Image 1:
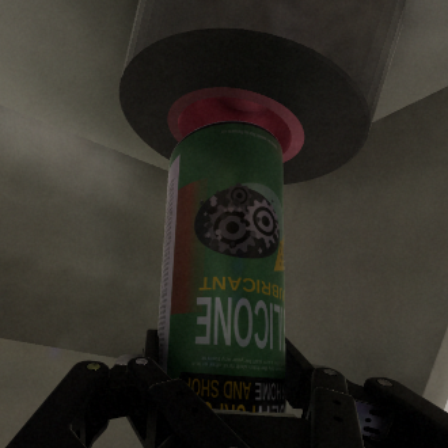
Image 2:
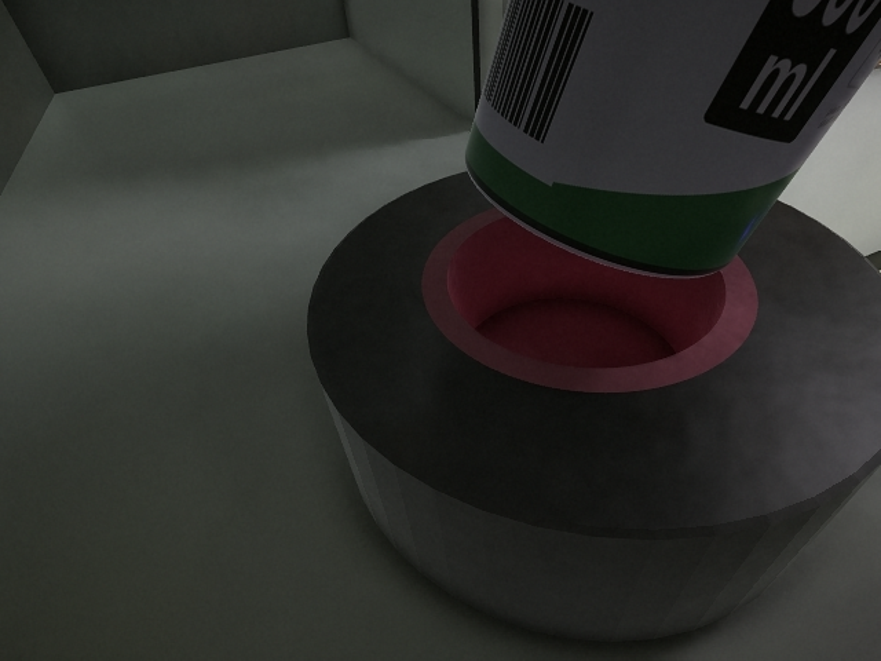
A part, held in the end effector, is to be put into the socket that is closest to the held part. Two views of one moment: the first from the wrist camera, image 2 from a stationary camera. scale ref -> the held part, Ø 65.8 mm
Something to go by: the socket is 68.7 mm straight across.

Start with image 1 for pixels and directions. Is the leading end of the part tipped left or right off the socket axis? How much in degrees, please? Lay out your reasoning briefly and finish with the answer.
Leading end at (223, 163)
50 mm back along its center line: (221, 240)
If it were straight, that would be at (201, 244)
The difference has a component of 17.5 px right
At about 1.68 px/mm, that's 17.5 / 1.68 = 10.4 mm
Its tail end leans asin(10.4 / 50) = 12° that way, so its leading end points left
=> Left, 12 degrees

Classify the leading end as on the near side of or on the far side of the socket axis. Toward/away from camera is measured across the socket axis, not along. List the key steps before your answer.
Image 1: leading end at (223, 163), socket at (232, 136)
Image 2: leading end at (592, 202), socket at (579, 271)
Let g be the gap along the axis, d the offset away from image 1's camera, and s the offset to the right in image 1
s ≈ -0.8 mm
In image 1 it looks 14.1 mm out along the axis: 0.89 g + 0.46 d = 14.1
In image 2 it looks 16.7 mm out along the axis: 0.81 g - 0.51 d - 0.29 s = 16.7
Solving: g = 17.9 mm, d = -3.9 mm
=> Near side

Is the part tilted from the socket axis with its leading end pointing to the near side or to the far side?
Far side
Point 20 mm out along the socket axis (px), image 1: (223, 169)
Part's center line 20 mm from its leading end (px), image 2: (633, 118)
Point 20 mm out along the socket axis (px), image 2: (587, 201)
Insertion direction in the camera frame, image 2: [0.08, 0.74, 0.67]
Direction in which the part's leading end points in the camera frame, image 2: [-0.25, 0.74, 0.63]
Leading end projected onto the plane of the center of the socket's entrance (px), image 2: (584, 263)
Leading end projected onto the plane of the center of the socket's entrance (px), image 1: (232, 132)
